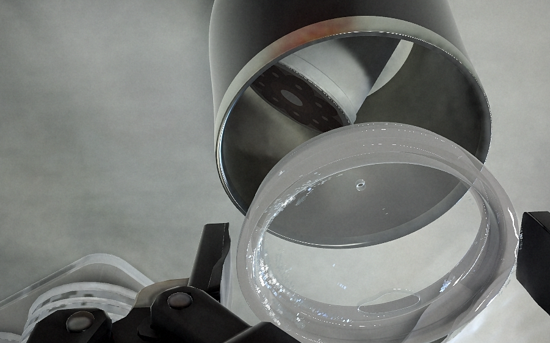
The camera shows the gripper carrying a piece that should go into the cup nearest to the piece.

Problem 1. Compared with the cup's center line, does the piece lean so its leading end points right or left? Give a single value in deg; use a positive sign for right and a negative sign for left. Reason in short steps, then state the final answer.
Leading end at (368, 225)
20 mm back along its center line: (380, 271)
If it were straight, that would be at (379, 277)
The difference has a component of 2.1 px right
At about 3.68 px/mm, that's 2.1 / 3.68 = 0.6 mm
Its tail end leans asin(0.6 / 20) = 2° that way, so its leading end points left
Answer: -2
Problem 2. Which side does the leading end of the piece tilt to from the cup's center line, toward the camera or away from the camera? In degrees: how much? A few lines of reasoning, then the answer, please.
If it were straight, the piece would be seen about 47° from end-on
It's seen about 41° from end-on
Its tail end leans 47 - 41 = 6° toward the camera, so its leading end points away from the camera
Answer: away, 6°
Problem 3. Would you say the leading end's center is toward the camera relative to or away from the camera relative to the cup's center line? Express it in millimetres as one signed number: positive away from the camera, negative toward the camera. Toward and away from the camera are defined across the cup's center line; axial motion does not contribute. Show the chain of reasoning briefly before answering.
Leading end at (368, 225), cup at (353, 156)
Gap along the axis ≈ 5.8 mm
Pushed straight in, it lands at (365, 211)
Its miss has a component of 56.5 px away from the camera
Scale that way ≈ 2.46 px/mm
Offset = 56.5 / 2.46 = 23.0 mm
Answer: +23.0
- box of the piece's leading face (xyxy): [248, 121, 485, 307]
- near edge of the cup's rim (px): (327, 40)
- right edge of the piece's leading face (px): (488, 198)
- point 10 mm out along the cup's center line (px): (358, 179)
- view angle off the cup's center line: 40°
